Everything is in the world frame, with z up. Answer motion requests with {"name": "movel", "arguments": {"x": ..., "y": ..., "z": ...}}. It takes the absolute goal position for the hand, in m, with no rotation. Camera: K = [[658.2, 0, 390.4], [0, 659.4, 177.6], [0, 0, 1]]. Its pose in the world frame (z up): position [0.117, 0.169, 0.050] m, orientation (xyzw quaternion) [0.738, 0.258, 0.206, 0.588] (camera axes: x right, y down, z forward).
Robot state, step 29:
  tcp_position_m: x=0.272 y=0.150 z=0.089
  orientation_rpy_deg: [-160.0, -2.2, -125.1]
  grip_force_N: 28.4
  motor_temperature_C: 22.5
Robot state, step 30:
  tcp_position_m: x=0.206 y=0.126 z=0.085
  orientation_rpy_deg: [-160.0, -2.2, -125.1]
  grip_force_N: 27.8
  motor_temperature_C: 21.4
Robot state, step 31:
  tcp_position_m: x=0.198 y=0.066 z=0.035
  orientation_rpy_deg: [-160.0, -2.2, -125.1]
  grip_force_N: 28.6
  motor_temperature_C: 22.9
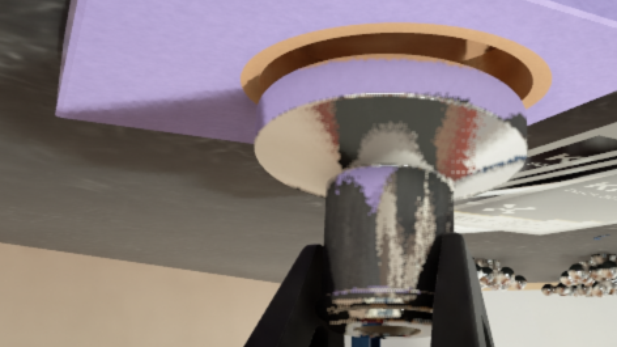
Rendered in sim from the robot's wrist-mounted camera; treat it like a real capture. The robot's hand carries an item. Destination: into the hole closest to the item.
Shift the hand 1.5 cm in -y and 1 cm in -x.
{"name": "movel", "arguments": {"x": 0.188, "y": 0.051, "z": 0.035}}
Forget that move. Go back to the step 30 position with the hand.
{"name": "movel", "arguments": {"x": 0.206, "y": 0.126, "z": 0.085}}
